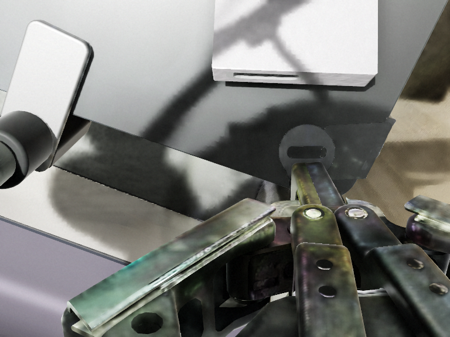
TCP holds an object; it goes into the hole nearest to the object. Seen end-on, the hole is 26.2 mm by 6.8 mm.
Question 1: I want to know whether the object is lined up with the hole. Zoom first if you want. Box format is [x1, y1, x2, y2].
[170, 0, 440, 270]
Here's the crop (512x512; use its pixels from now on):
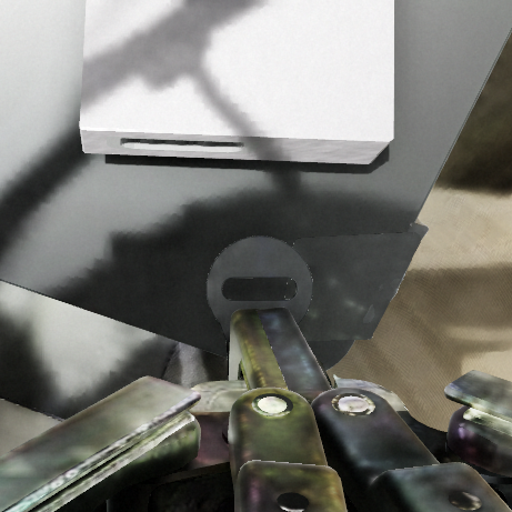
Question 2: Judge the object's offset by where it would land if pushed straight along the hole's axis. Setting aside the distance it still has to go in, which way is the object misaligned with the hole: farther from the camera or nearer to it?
Nearer
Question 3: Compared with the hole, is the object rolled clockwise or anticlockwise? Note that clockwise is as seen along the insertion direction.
Anticlockwise
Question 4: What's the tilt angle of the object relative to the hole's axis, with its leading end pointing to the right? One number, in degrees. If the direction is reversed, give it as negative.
-2
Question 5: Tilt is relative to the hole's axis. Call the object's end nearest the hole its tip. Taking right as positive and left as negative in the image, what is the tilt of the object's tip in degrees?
-2°
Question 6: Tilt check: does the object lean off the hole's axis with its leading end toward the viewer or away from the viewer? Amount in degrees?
8° toward
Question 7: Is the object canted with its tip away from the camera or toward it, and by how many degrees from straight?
Tip toward the camera, 8°
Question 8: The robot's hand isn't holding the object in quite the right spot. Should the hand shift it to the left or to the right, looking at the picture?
It should shift it to the left.
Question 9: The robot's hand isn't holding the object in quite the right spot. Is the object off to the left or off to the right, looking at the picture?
It's off to the right.
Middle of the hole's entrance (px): (181, 145)
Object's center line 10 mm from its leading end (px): (259, 285)
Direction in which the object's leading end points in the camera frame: [0.00, -1.00, 0.00]
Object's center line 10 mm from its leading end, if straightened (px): (257, 284)
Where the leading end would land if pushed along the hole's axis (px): (261, 135)
